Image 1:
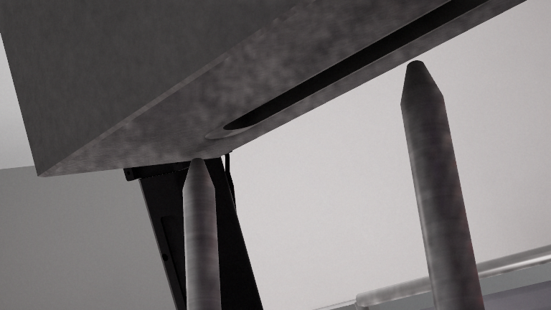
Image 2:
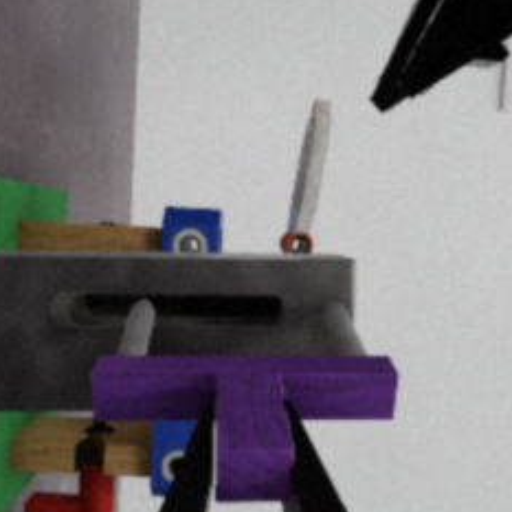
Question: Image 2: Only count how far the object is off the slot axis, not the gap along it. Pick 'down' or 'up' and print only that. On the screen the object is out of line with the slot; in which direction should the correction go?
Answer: down

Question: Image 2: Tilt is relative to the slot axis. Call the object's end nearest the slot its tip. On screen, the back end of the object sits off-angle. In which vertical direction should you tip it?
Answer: Up

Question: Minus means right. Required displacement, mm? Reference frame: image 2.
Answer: 19.1 mm

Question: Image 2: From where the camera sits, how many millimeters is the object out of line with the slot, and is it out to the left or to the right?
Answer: 19.1 mm, to the right

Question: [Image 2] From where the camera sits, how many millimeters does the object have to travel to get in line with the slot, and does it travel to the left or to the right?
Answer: 19.1 mm, to the left

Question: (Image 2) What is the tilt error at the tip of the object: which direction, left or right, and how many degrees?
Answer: Left, 2°
